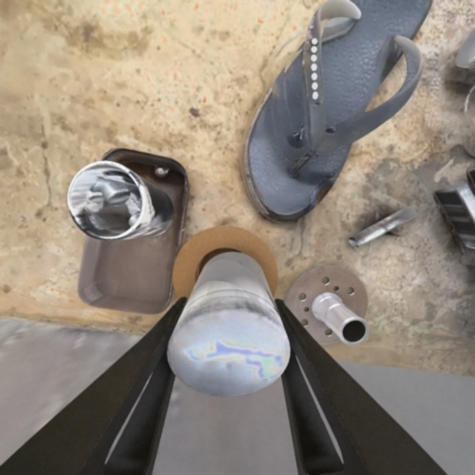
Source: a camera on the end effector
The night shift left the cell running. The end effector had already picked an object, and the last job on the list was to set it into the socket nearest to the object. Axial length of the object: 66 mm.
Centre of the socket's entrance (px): (225, 278)
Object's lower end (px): (232, 282)
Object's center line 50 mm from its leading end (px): (231, 336)
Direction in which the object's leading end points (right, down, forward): [-0.02, -0.30, 0.95]
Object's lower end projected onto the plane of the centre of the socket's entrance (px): (232, 278)
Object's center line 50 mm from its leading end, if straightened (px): (231, 321)
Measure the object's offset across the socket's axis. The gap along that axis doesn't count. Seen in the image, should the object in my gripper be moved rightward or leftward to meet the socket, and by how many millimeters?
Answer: Leftward, 7 mm
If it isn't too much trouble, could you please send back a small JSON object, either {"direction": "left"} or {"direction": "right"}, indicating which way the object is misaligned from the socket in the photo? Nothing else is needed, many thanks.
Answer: {"direction": "right"}
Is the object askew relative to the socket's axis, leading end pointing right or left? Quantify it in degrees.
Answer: Left, 1°
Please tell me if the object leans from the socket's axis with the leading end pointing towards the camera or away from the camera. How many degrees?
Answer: Towards, 11°
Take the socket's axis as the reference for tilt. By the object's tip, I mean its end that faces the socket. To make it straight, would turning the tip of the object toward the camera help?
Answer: No
